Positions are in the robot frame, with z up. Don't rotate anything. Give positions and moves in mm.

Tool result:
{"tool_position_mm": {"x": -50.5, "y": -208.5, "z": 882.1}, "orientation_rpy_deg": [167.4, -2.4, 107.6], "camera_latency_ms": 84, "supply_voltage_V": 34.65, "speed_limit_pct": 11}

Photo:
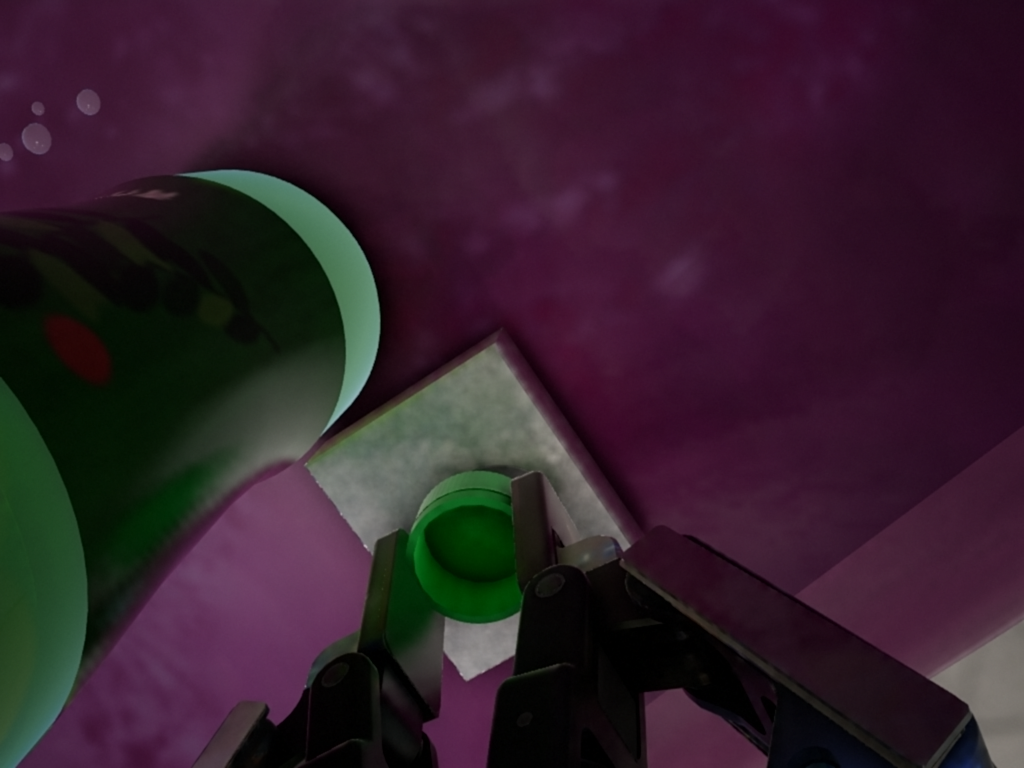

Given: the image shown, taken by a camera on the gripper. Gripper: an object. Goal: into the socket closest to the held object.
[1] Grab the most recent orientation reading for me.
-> [167.4, -2.4, 107.6]
